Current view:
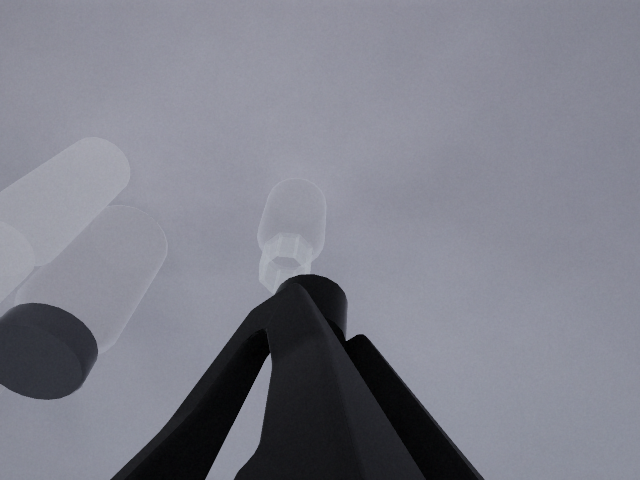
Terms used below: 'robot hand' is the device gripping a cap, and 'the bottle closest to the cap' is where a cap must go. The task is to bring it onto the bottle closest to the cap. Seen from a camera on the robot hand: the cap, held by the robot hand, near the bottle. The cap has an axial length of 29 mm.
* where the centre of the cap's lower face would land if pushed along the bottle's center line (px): (312, 286)
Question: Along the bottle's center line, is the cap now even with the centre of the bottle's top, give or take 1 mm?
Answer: no
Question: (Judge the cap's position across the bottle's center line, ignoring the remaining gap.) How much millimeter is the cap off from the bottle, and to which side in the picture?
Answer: 7.7 mm to the right
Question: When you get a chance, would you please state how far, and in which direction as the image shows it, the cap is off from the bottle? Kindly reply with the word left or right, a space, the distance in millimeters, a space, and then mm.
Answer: right 7.7 mm
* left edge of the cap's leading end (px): (274, 296)
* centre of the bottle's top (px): (284, 274)
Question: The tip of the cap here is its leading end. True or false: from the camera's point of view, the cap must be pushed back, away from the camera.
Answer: False
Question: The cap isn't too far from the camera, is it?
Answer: Yes, it is.
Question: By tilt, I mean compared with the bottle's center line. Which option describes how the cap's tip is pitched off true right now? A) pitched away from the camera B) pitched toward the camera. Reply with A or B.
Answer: B
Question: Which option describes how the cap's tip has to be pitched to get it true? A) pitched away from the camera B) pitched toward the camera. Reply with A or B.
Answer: A
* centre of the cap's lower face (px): (311, 302)
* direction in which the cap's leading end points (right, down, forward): [0.09, -0.56, 0.82]
